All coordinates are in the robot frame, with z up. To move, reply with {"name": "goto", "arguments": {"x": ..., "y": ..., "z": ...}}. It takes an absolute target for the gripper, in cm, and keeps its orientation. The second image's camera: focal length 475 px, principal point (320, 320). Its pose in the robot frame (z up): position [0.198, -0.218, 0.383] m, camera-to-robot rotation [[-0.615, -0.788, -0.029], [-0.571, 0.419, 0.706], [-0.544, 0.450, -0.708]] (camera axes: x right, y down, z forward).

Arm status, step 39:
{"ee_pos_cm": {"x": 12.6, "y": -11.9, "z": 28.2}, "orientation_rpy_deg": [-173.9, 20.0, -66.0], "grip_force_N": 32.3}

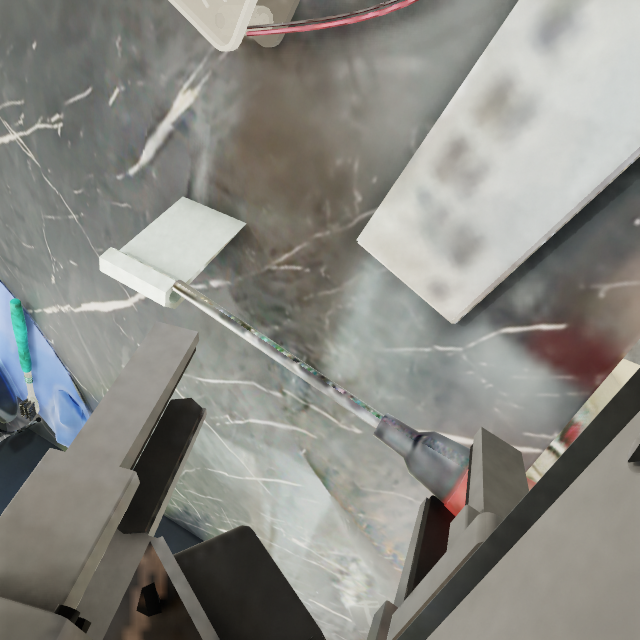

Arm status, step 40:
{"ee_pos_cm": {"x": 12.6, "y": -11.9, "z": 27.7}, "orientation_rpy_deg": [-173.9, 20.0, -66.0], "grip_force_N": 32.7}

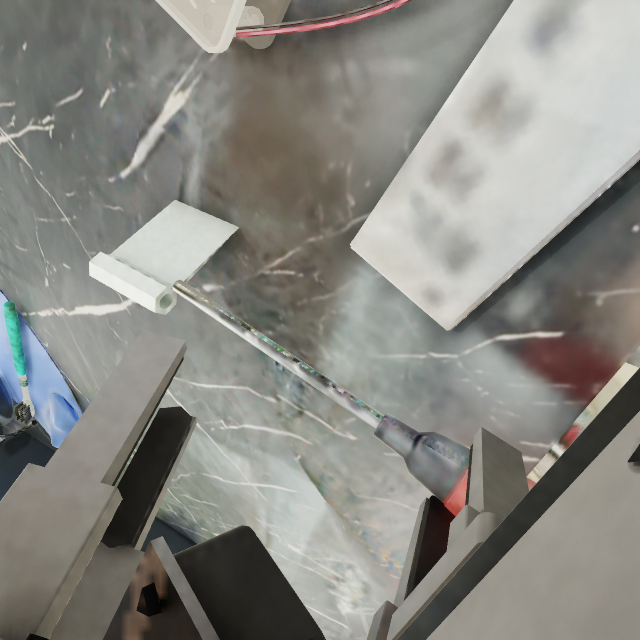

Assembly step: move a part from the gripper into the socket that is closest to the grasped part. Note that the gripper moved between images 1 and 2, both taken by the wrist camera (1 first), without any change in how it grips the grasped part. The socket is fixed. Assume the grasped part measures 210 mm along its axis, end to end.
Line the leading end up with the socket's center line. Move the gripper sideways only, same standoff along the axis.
{"name": "goto", "arguments": {"x": 12.2, "y": -11.3, "z": 28.1}}

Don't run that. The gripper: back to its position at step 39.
{"name": "goto", "arguments": {"x": 12.6, "y": -11.9, "z": 28.2}}
